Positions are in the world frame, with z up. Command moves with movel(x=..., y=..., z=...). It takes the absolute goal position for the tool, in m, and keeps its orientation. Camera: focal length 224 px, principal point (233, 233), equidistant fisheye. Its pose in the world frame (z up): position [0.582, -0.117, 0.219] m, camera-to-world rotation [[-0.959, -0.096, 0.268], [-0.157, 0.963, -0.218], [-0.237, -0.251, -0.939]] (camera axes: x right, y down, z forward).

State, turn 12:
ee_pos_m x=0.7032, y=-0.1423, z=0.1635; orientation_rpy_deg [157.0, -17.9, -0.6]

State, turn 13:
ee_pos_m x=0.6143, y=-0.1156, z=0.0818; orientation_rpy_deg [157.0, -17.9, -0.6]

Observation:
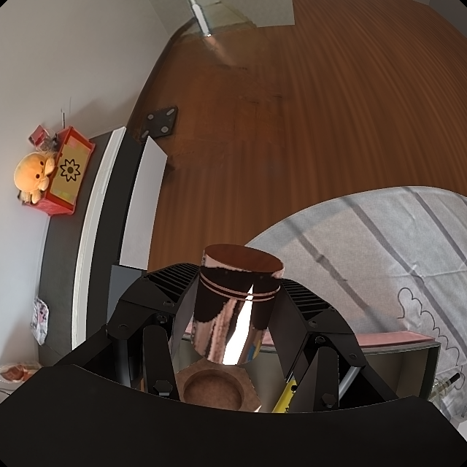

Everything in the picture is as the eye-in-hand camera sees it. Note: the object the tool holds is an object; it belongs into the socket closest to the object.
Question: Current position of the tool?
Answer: x=0.6143, y=-0.1156, z=0.0818
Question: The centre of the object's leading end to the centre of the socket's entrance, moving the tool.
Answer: movel(x=0.6213, y=-0.0667, z=0.0609)
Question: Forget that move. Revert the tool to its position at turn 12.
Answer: movel(x=0.7032, y=-0.1423, z=0.1635)
